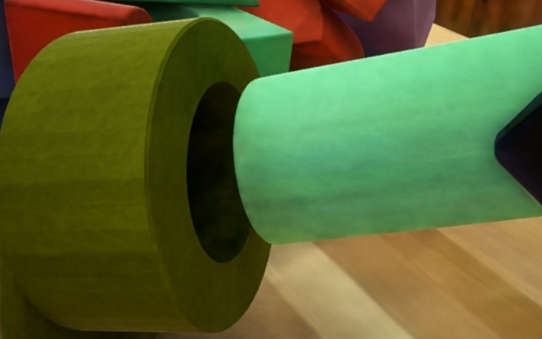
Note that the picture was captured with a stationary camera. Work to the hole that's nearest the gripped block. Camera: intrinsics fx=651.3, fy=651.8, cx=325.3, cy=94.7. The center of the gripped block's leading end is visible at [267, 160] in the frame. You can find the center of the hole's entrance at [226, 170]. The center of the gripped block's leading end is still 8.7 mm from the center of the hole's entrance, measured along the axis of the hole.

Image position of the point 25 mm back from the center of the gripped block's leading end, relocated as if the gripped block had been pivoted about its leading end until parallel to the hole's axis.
[377, 154]

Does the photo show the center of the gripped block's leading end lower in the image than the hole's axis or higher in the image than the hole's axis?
higher

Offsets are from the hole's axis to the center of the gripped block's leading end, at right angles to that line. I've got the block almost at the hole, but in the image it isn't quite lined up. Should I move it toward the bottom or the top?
bottom

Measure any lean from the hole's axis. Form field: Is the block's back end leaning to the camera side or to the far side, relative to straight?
The back end leans 3° to the camera side.

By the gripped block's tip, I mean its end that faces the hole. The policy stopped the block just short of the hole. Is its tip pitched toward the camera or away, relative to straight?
Its tip is pitched away from the camera.

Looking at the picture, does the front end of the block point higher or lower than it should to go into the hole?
lower

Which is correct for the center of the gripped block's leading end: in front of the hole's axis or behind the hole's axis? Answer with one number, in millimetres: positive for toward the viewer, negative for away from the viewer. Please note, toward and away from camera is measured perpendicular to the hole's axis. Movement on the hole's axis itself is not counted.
-2
